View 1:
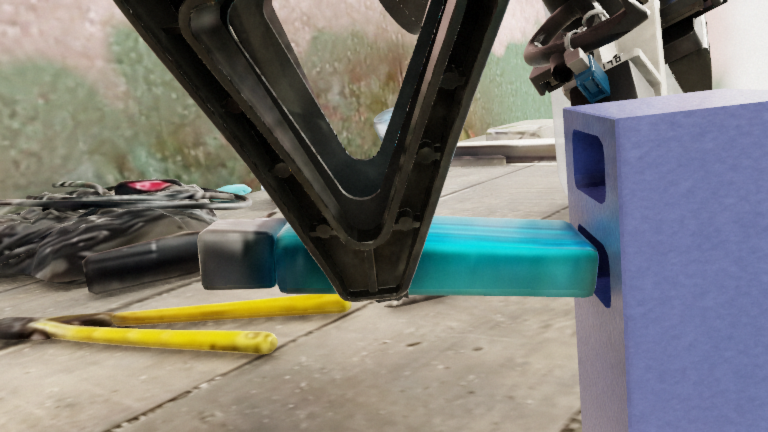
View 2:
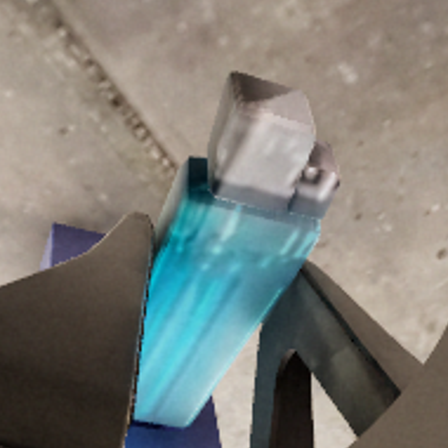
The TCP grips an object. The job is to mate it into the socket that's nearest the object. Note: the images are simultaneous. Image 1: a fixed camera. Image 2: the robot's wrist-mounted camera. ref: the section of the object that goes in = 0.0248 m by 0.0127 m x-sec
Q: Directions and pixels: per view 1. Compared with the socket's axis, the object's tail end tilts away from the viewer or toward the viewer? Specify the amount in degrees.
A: 6° toward
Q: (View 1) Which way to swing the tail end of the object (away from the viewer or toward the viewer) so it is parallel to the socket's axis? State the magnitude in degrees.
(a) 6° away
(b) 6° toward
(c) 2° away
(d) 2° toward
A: a
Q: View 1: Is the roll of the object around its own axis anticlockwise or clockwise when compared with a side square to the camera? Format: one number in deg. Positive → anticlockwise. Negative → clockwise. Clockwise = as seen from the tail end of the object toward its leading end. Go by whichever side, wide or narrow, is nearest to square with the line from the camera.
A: -18
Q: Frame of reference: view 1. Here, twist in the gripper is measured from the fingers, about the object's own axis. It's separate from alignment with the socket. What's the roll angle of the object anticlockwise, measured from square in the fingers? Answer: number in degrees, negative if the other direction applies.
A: +9
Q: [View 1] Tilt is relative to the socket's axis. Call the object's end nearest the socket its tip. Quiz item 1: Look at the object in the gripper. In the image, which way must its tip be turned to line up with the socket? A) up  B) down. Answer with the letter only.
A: A
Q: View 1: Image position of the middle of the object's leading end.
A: (586, 258)
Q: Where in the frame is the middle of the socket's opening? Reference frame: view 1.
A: (592, 264)
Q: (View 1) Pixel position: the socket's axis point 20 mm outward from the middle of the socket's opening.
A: (499, 273)
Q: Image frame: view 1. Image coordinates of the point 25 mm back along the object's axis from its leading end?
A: (471, 256)
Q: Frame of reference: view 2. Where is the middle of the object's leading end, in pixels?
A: (139, 403)
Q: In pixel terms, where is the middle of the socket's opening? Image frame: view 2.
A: (132, 402)
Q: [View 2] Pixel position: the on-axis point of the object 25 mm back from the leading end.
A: (171, 338)
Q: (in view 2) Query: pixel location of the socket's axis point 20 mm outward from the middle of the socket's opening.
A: (161, 342)
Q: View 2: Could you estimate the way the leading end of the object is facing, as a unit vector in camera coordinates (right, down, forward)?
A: [-0.30, 0.65, 0.70]
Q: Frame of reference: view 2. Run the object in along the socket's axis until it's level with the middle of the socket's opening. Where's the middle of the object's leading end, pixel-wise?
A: (138, 406)
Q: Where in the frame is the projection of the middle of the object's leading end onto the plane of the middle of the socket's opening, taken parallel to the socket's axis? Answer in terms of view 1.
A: (591, 257)
